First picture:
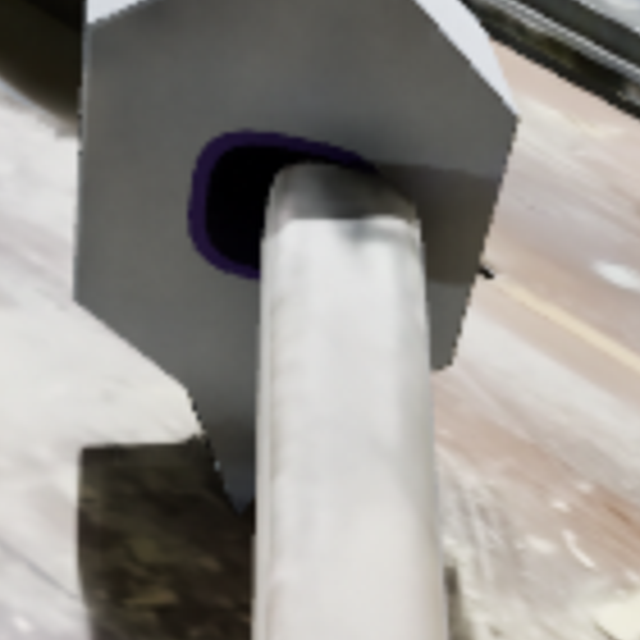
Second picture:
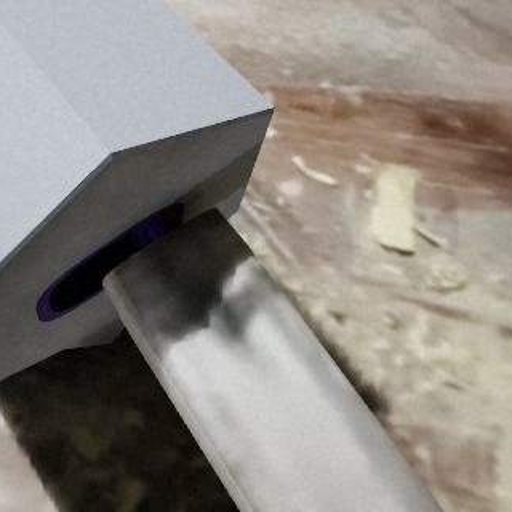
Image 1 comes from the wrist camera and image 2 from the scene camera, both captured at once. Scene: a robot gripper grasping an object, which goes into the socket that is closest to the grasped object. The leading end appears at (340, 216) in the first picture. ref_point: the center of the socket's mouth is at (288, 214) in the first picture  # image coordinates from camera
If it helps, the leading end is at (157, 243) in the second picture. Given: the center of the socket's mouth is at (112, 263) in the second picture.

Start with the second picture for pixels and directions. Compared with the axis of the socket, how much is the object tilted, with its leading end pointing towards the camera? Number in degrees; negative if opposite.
8

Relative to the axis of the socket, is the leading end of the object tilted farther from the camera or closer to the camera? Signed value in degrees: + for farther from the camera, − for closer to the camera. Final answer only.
-8
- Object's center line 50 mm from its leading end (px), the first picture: (347, 412)
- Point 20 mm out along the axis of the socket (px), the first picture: (297, 269)
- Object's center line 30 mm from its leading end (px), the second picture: (258, 390)
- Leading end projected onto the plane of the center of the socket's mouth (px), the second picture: (149, 234)
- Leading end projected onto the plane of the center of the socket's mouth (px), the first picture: (339, 210)
